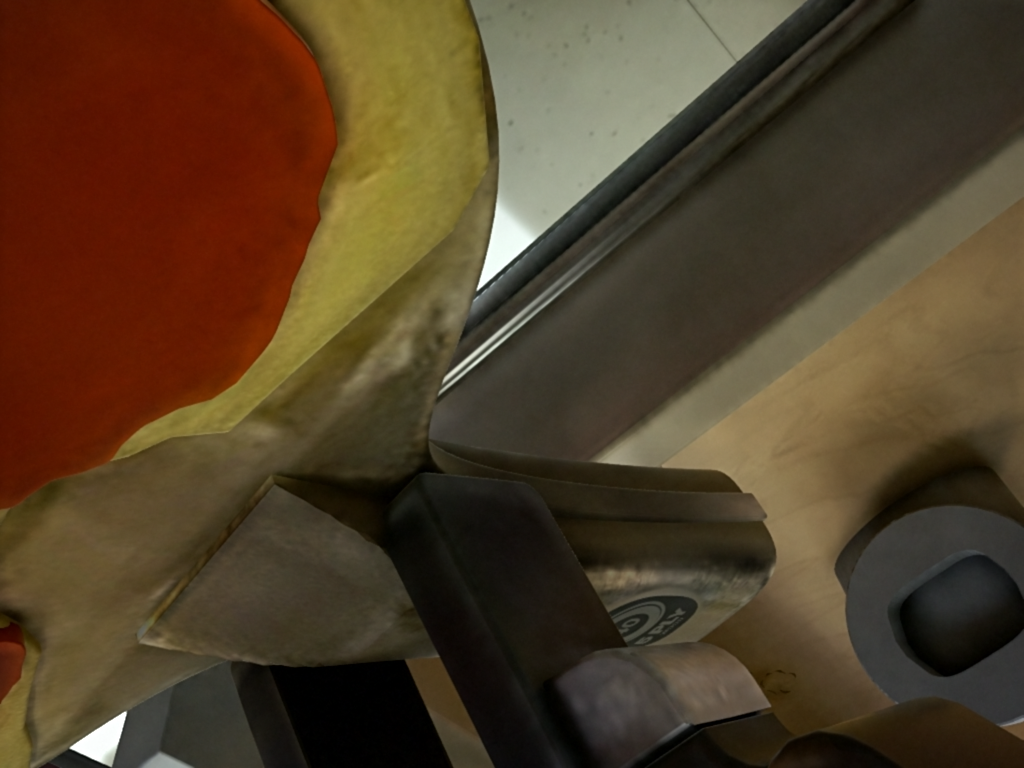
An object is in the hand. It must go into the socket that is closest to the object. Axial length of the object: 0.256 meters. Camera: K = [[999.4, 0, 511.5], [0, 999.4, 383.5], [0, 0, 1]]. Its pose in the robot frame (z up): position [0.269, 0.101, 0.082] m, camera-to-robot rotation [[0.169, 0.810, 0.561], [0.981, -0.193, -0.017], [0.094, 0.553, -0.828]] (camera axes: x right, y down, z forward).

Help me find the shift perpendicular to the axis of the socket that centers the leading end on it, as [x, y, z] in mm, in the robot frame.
[-2.9, 9.4, 5.8]
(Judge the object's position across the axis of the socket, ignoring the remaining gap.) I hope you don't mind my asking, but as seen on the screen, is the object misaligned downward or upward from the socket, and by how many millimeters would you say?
Upward, 1.0 mm
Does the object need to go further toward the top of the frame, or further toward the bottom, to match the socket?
Further toward the bottom
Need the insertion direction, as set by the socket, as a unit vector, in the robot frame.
[0.73, 0.51, -0.46]
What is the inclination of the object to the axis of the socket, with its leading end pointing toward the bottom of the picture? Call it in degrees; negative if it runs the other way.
-3
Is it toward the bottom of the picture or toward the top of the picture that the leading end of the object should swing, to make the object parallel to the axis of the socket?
Down
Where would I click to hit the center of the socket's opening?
[954, 613]
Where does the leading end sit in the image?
[692, 561]
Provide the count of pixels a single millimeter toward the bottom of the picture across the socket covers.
3.5
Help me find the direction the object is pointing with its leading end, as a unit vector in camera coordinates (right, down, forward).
[0.64, 0.17, 0.75]
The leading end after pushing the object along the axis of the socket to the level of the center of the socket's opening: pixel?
[913, 611]
